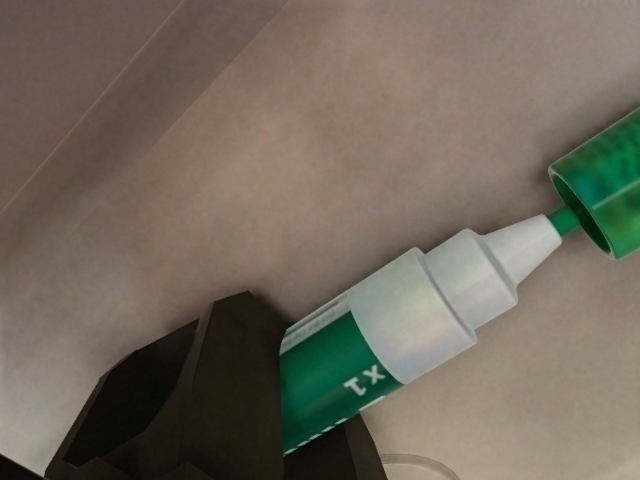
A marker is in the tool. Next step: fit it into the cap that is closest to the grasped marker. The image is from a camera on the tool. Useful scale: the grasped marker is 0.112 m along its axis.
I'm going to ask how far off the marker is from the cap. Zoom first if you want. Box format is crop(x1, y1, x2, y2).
crop(400, 110, 640, 350)
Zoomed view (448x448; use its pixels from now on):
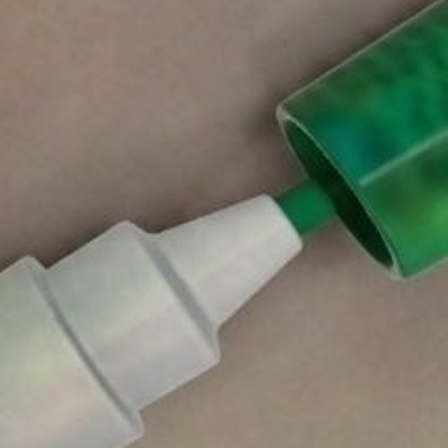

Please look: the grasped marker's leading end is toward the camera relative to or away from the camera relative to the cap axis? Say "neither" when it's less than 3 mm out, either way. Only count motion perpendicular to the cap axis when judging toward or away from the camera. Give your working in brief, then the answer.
Leading end at [325, 194], cap at [336, 193]
Gap along the axis ≈ 1.0 mm
Pushed straight in, it lands at [337, 187]
Its miss has a component of 4.1 px toward the camera
Scale that way ≈ 1.89 px/mm
Offset = 4.1 / 1.89 = 2.2 mm
=> neither

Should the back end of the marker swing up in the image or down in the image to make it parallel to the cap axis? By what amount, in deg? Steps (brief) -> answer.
Leading end at [325, 194]
20 mm back along its center line: [106, 330]
If it were straight, that would be at [105, 328]
The difference has a component of 2.2 px down in the image
At about 12.33 px/mm, that's 2.2 / 12.33 = 0.2 mm
Its back end leans asin(0.2 / 20) = 1° that way, so its leading end points up in the image
=> 1° up

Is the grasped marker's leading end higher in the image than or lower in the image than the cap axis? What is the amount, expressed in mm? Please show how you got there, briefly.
Leading end at [325, 194], cap at [336, 193]
Gap along the axis ≈ 1.0 mm
Pushed straight in, it lands at [337, 187]
Its miss has a component of 4.2 px up in the image
Scale that way ≈ 12.95 px/mm
Offset = 4.2 / 12.95 = 0.3 mm
=> 0.3 mm higher
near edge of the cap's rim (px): [348, 186]
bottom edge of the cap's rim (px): [389, 268]
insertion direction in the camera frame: [0.80, -0.54, -0.24]
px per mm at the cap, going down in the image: 12.8
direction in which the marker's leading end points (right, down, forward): [0.80, -0.55, -0.23]
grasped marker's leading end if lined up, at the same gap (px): [325, 200]
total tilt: 1°
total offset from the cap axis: 2.2 mm
